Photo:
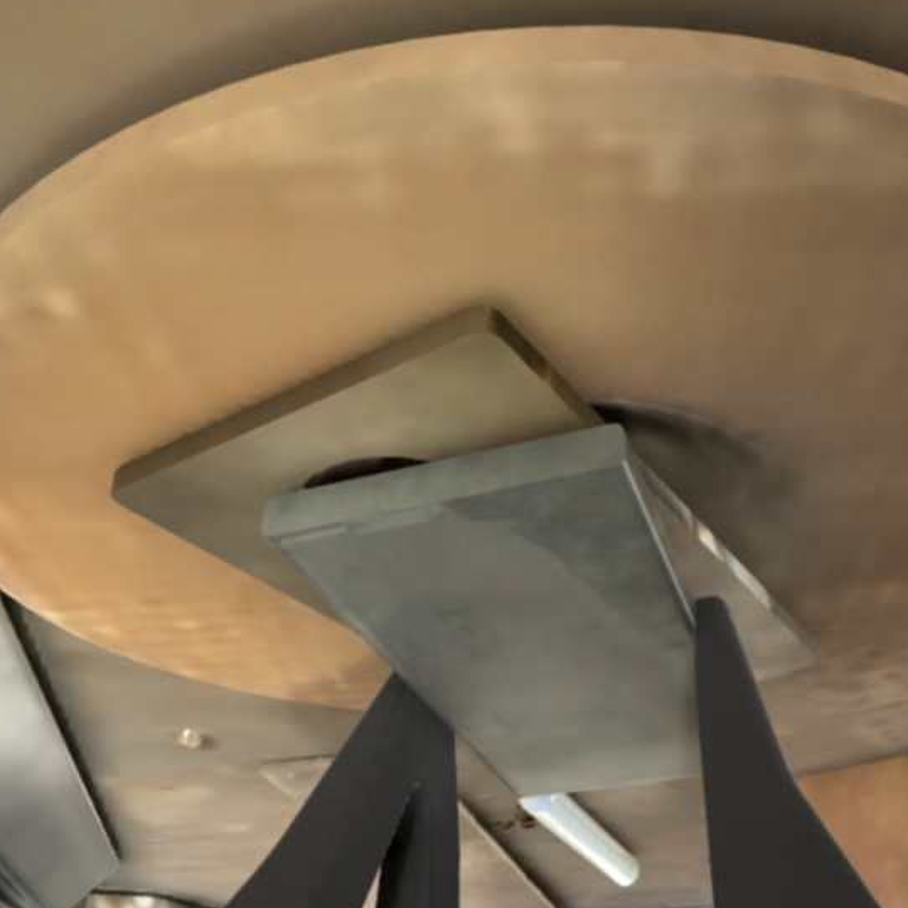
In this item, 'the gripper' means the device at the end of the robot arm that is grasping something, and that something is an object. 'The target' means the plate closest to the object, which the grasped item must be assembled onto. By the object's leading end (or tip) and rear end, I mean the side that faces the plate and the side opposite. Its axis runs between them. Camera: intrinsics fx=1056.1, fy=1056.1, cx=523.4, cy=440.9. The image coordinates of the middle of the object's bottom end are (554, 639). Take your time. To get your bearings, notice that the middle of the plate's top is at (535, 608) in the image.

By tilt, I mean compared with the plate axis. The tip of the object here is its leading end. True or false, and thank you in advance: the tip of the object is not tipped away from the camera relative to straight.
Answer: False
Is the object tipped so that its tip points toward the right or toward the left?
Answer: Its tip points toward the right.
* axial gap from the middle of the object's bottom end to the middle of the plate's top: 5.9 mm
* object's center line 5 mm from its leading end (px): (556, 675)
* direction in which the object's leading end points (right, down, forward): [-0.01, -0.79, 0.62]
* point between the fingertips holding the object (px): (566, 658)
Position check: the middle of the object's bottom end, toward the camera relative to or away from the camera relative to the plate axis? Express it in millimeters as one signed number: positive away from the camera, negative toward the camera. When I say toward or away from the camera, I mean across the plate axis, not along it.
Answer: -3.4
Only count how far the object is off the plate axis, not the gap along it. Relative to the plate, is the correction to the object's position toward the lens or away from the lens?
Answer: Away from the lens
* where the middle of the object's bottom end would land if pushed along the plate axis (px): (551, 596)
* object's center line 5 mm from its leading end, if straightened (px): (557, 677)
